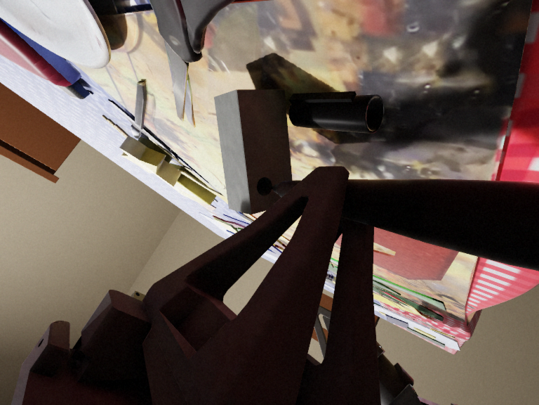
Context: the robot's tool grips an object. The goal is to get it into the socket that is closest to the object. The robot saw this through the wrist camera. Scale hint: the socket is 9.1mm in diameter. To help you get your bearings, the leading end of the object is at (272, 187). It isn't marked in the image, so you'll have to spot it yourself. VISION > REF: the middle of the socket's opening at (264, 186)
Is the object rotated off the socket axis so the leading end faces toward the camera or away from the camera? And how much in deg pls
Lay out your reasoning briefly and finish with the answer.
Leading end at (272, 187)
50 mm back along its center line: (341, 197)
If it were straight, that would be at (353, 198)
The difference has a component of 11.1 px toward the camera
At about 1.82 px/mm, that's 11.1 / 1.82 = 6.1 mm
Its back end leans asin(6.1 / 50) = 7° that way, so its leading end points away from the camera
Final answer: away, 7 degrees

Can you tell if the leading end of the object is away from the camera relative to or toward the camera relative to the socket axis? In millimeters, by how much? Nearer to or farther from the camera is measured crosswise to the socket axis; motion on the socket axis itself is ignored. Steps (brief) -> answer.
Leading end at (272, 187), socket at (264, 186)
Gap along the axis ≈ 2.3 mm
Pushed straight in, it lands at (269, 187)
Its miss has a component of 4.8 px away from the camera
Scale that way ≈ 1.63 px/mm
Offset = 4.8 / 1.63 = 2.9 mm
Final answer: away, 2.9 mm

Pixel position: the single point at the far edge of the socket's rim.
(272, 187)

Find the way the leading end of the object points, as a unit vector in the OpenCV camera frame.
[-0.49, -0.11, 0.87]

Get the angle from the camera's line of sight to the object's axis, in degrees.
30 degrees
